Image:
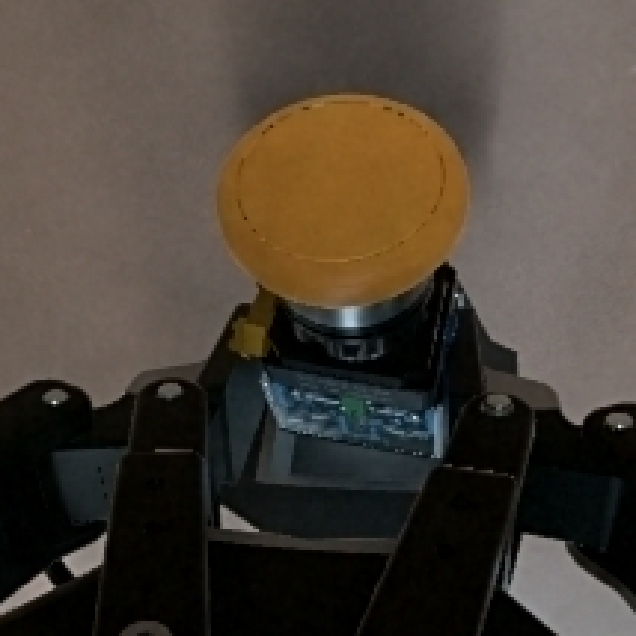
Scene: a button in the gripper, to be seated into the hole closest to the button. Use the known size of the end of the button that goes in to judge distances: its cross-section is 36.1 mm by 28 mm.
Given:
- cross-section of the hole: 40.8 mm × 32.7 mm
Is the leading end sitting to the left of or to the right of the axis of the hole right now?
Right
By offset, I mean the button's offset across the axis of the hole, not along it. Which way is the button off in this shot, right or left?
It's off to the right.
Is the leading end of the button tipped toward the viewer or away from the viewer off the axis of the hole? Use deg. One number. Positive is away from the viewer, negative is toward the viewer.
+8
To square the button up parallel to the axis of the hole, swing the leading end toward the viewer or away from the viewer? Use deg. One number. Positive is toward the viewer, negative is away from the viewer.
+8
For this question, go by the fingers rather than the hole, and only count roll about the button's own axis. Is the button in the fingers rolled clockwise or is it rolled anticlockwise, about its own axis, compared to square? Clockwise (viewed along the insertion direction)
Clockwise
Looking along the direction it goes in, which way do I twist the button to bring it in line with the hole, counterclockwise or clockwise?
Twist it 9° counterclockwise.
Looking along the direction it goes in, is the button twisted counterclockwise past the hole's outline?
No.
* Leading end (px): (373, 391)
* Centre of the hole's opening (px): (364, 419)
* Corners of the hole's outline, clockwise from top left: (289, 360), (451, 366), (449, 482), (269, 474)
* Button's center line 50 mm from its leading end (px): (354, 274)
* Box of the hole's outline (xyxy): [269, 360, 451, 482]
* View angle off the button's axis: 25°
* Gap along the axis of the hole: 10.8 mm
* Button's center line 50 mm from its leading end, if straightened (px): (355, 242)
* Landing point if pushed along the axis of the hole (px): (376, 415)
